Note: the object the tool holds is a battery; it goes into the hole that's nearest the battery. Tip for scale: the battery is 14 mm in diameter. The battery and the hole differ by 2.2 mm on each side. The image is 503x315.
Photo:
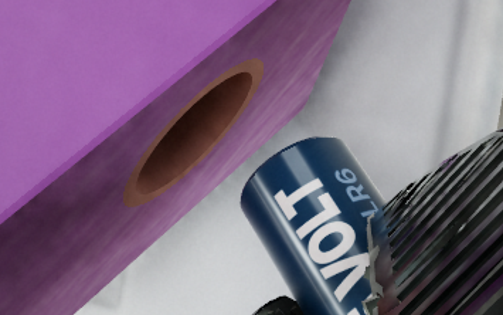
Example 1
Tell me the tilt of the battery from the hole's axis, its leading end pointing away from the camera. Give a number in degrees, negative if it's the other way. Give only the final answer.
+18
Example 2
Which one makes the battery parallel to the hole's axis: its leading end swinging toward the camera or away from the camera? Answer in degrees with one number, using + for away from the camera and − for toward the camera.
-18
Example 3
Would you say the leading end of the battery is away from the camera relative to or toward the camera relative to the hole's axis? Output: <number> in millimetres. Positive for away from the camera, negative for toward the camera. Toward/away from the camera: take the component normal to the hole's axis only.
+3.2
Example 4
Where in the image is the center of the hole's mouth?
(195,134)
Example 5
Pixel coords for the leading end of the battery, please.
(291,173)
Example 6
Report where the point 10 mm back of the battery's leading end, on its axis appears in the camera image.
(336,243)
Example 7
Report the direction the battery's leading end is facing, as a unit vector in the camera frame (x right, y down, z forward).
[-0.45, -0.73, 0.51]
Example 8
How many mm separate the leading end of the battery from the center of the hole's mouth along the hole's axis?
10.6 mm
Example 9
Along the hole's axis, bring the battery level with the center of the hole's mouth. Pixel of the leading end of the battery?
(225,112)
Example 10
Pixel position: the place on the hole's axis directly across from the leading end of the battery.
(262,197)
